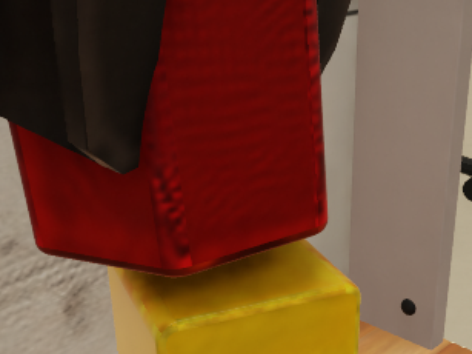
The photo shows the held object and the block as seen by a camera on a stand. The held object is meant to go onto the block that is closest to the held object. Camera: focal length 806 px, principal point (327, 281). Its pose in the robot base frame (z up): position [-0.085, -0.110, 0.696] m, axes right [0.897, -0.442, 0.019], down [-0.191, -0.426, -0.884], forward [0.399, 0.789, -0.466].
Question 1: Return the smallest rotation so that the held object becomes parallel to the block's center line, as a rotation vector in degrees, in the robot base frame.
[4, 3, 0]
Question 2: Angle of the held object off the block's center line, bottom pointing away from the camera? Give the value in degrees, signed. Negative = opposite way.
-3
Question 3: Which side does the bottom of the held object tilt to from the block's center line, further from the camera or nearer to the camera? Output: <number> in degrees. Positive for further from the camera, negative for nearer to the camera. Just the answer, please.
-3
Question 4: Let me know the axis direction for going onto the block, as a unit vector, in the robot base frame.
[0.00, 0.00, -1.00]
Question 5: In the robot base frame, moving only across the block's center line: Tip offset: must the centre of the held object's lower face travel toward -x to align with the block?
no
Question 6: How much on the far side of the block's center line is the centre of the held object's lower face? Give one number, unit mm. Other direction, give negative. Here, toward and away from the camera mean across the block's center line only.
3.4
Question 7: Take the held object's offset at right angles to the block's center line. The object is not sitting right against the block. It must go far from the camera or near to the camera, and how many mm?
Near to the camera, by 3.4 mm.
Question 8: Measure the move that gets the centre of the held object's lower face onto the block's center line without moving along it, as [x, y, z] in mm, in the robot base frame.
[3.6, -4.7, 0.0]
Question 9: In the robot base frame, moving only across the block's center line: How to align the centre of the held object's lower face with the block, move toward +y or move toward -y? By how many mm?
-y, 4.7 mm
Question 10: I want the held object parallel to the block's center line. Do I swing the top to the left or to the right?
right
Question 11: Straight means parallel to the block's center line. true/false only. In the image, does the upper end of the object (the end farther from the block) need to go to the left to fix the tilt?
false
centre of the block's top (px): (227, 257)
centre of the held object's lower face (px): (190, 218)
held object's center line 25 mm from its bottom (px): (167, 37)
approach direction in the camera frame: [-0.02, 0.88, 0.47]
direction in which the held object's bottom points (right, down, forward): [0.05, 0.90, 0.43]
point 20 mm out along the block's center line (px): (221, 120)
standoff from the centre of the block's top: 4.9 mm
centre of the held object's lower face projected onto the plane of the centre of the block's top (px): (192, 249)
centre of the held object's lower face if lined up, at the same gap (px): (225, 226)
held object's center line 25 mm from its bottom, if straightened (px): (179, 38)
